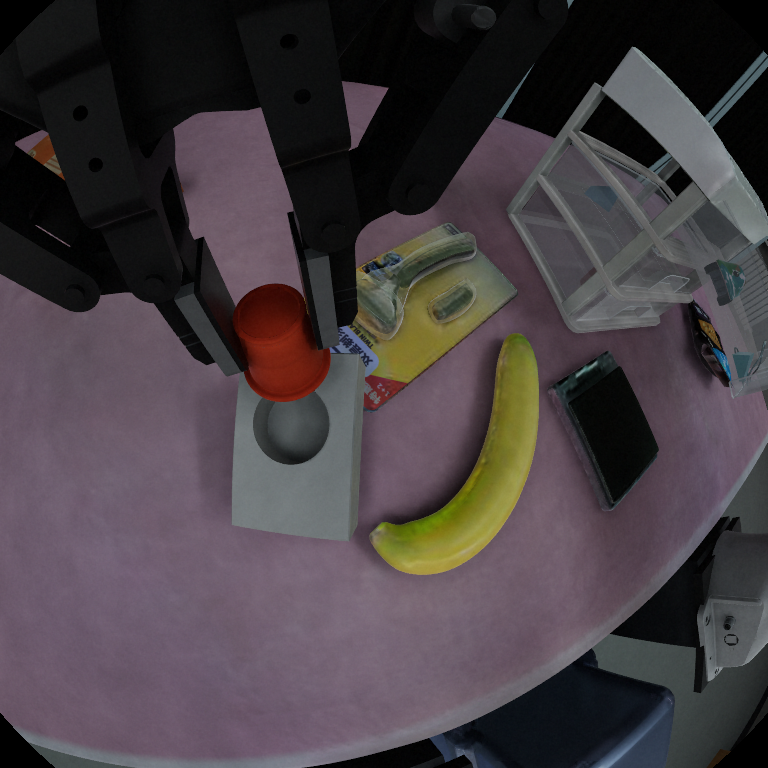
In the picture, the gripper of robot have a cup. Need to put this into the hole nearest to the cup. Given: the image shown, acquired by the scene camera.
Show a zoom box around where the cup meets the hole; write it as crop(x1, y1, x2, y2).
crop(200, 280, 450, 530)
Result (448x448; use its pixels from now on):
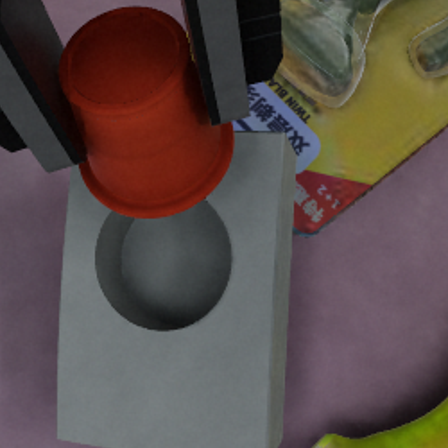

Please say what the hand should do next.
Tilt the cup's back end 18° down in the image, pivoting on its leading end. Move the cup 21.8 mm down in the image. Then push it straight in.

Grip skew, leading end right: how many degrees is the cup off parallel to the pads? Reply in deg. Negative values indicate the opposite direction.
-1

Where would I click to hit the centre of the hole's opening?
x=161, y=257

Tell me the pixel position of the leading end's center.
x=155, y=146

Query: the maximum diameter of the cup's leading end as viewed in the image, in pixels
158

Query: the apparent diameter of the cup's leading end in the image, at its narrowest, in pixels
134

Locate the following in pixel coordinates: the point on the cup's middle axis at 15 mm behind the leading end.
x=139, y=103

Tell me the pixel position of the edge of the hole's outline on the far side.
x=99, y=232

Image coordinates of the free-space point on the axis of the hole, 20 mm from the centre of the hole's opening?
x=130, y=253

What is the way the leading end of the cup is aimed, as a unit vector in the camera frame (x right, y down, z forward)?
[-0.05, 0.44, 0.90]

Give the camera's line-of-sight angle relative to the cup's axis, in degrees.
32

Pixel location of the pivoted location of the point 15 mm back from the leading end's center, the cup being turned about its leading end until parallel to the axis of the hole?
x=128, y=127

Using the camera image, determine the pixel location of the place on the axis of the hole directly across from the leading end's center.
x=116, y=251

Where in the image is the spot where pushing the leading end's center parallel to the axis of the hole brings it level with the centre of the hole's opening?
x=192, y=171

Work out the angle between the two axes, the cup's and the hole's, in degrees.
18
